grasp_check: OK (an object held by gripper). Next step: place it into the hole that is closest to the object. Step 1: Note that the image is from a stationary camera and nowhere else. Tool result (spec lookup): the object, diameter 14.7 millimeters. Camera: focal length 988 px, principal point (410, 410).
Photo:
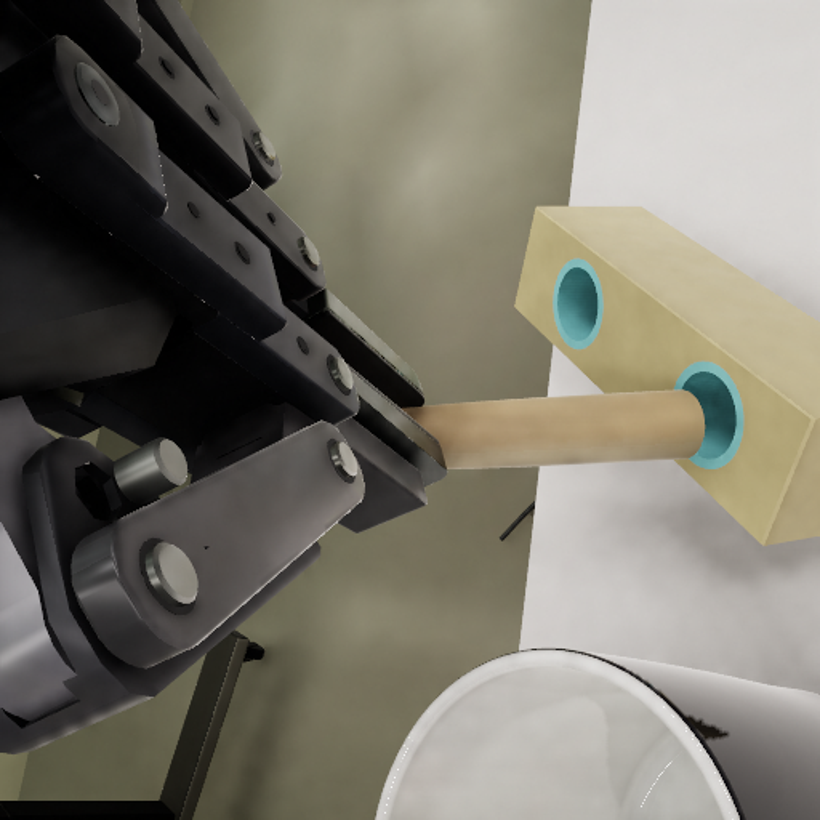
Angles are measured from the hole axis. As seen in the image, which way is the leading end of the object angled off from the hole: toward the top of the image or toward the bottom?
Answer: bottom
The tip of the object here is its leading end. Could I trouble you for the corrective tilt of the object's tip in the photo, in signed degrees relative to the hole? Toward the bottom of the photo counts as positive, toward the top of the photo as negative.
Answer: -3°
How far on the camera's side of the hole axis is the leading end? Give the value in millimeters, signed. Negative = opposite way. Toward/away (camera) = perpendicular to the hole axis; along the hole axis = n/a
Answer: -1.2
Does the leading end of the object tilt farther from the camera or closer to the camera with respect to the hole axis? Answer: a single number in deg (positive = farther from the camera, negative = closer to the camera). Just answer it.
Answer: 1
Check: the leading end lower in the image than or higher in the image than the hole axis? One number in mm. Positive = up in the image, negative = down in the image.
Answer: -1.4
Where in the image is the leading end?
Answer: (681, 424)
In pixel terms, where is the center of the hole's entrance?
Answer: (705, 415)
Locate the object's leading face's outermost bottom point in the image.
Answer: (684, 459)
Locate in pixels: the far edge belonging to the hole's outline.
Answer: (677, 418)
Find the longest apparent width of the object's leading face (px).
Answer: 69
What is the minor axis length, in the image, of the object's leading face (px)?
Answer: 45
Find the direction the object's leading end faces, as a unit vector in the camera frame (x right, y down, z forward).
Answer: [0.92, -0.04, 0.40]
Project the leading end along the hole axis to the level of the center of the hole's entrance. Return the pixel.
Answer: (702, 422)
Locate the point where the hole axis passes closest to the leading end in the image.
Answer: (684, 417)
